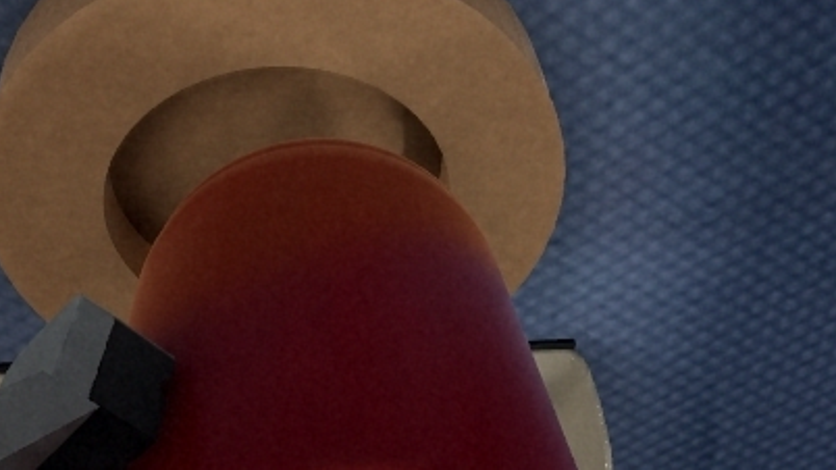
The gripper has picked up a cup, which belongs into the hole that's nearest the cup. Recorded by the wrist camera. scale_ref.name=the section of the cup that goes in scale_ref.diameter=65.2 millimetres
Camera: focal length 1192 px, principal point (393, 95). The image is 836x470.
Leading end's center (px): (319, 284)
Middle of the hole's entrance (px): (279, 207)
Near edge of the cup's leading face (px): (312, 134)
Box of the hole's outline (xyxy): [103, 67, 450, 325]
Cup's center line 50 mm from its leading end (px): (329, 459)
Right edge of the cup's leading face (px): (481, 274)
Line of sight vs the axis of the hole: 42°
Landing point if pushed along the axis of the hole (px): (313, 203)
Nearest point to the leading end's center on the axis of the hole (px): (282, 289)

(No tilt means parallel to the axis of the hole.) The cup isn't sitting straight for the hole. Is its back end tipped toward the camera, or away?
Toward

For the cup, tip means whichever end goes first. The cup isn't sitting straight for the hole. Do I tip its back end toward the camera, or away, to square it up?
Away
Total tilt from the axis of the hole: 15°
